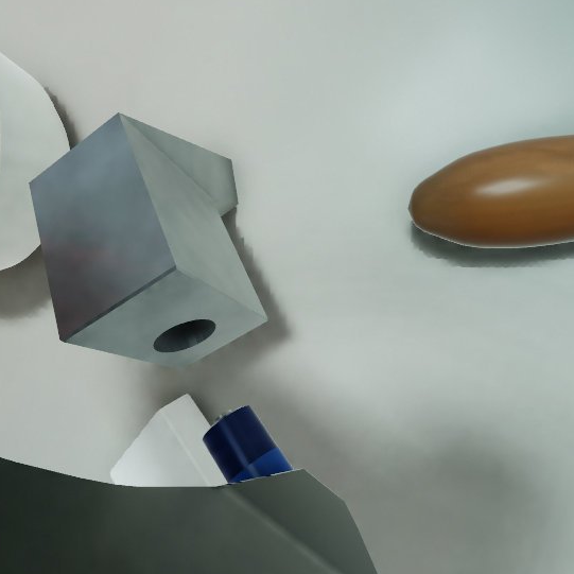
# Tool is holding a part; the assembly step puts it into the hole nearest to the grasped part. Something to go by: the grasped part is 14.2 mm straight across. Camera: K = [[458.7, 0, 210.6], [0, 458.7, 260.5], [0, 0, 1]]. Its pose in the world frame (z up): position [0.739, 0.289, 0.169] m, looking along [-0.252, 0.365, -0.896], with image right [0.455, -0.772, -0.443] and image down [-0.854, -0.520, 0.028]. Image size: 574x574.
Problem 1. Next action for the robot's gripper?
Tilt the part's tail end 13 degrees left, pivoting on its leading end. Shift the part 2.1 mm left. Then guide it straight in.
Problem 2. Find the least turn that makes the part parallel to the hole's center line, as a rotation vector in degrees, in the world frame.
[-8, 0, -10]
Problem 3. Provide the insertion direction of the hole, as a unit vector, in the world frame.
[0.40, 0.86, -0.32]
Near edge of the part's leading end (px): (220, 410)
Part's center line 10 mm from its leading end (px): (245, 452)
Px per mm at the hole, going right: 3.7
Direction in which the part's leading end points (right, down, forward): [-0.54, -0.70, 0.47]
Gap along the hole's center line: 23.1 mm
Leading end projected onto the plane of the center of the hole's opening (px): (192, 333)
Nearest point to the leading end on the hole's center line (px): (214, 419)
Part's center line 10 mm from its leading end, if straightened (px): (237, 457)
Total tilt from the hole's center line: 13 degrees
